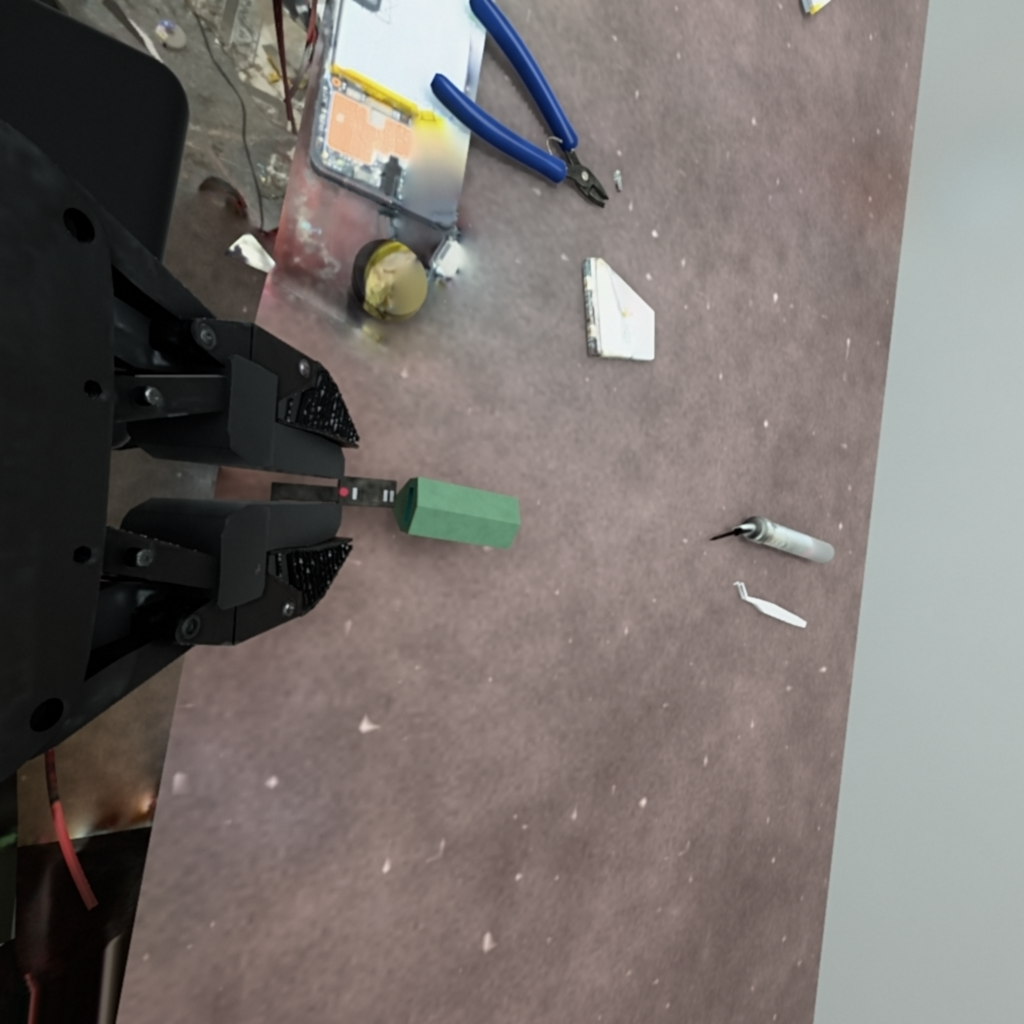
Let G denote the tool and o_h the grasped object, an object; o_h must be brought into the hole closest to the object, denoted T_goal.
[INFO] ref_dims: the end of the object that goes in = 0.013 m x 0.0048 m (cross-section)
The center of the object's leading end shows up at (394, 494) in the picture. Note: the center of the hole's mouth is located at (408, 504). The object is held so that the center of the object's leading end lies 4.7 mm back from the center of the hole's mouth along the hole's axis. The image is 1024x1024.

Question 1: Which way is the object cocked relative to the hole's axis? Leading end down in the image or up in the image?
Up

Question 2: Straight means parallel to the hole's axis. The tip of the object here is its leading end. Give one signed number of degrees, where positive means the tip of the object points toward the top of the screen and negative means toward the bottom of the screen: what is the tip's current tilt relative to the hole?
7

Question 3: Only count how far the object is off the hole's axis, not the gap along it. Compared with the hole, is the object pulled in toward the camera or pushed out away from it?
Pushed out

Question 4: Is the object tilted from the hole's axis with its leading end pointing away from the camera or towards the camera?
Away

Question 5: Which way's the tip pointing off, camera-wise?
Away from the camera.

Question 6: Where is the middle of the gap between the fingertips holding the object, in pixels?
(332, 490)

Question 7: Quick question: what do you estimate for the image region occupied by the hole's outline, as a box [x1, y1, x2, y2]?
[403, 486, 413, 522]

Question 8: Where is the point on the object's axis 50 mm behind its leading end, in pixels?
(276, 485)

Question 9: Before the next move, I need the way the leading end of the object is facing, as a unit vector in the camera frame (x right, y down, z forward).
[0.82, 0.05, 0.58]

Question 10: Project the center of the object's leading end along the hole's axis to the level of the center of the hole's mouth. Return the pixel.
(404, 496)
